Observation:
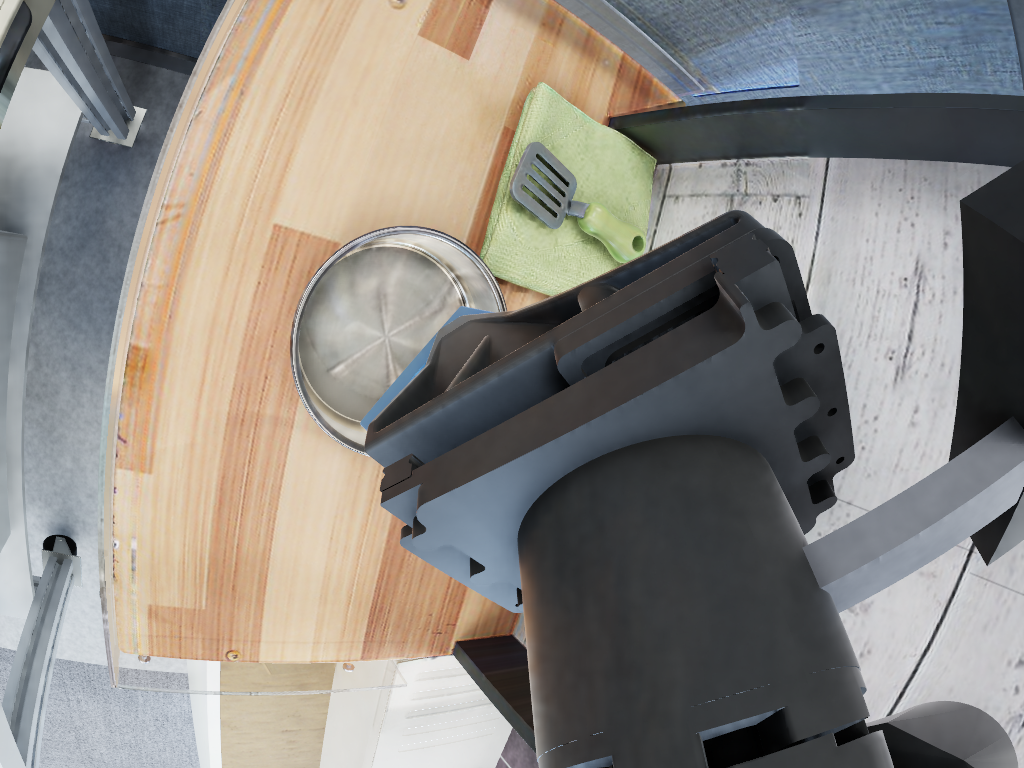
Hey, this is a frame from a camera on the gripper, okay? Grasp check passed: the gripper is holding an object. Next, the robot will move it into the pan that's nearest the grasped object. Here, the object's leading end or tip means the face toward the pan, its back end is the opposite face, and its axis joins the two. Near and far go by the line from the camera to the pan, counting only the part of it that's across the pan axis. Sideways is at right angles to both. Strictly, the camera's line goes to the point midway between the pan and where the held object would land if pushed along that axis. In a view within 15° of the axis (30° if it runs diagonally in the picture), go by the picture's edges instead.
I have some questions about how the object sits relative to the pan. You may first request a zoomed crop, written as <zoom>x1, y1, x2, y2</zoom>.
<zoom>140, 140, 620, 620</zoom>
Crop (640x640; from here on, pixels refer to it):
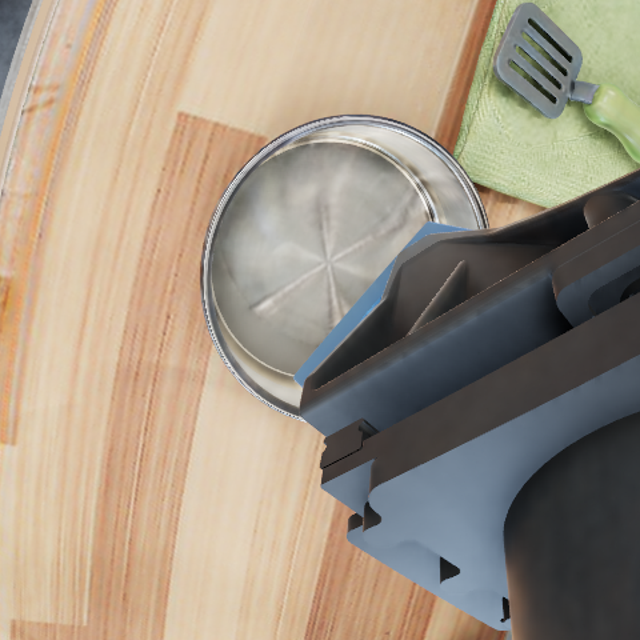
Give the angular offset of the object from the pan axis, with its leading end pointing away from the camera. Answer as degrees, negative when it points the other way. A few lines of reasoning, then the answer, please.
If it were straight, the object would be seen about 28° from end-on
It's seen about 29° from end-on
Its back end leans 29 - 28 = 1° further from the camera, so its leading end points nearer to the camera
=> -1
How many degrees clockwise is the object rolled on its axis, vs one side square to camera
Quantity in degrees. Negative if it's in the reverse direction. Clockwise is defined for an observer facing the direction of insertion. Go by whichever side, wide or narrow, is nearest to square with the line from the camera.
15
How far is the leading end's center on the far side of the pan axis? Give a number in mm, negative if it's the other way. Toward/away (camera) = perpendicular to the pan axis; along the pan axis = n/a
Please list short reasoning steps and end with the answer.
Leading end at (392, 328), pan at (359, 274)
Gap along the axis ≈ 17.5 mm
Pushed straight in, it lands at (369, 316)
Its miss has a component of 27.3 px further from the camera
Scale that way ≈ 2.89 px/mm
Offset = 27.3 / 2.89 = 9.4 mm
=> 9.4
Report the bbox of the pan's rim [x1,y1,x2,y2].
[209, 122, 488, 417]
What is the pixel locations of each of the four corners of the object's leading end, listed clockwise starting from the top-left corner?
(427, 219), (484, 285), (360, 434), (291, 377)
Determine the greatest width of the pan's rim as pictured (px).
299
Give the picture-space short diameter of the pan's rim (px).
273
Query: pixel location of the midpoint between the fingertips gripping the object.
(448, 280)
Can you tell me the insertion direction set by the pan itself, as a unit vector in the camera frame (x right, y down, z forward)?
[-0.54, -0.22, 0.81]
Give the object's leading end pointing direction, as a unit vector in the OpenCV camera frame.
[-0.56, -0.22, 0.80]
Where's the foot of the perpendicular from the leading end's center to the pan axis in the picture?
(382, 284)
